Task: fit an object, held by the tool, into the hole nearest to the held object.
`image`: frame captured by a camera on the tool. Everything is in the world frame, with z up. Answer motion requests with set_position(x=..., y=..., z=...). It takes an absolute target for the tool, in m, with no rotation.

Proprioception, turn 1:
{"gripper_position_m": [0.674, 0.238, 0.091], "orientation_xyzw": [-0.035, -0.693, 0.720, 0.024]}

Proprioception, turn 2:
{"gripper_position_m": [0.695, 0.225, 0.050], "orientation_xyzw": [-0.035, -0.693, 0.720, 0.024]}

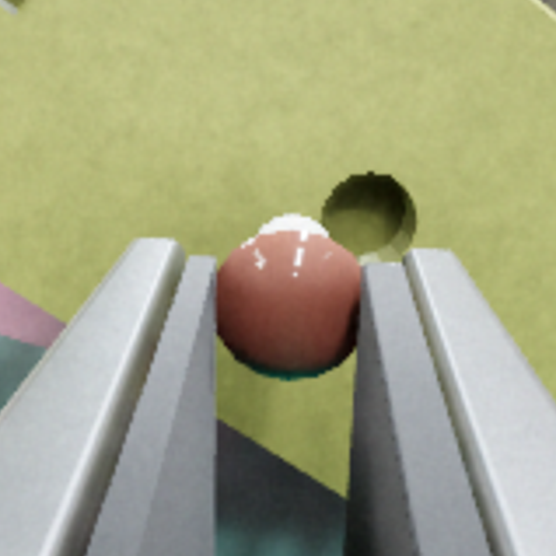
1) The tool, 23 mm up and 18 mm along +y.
set_position(x=0.695, y=0.243, z=0.073)
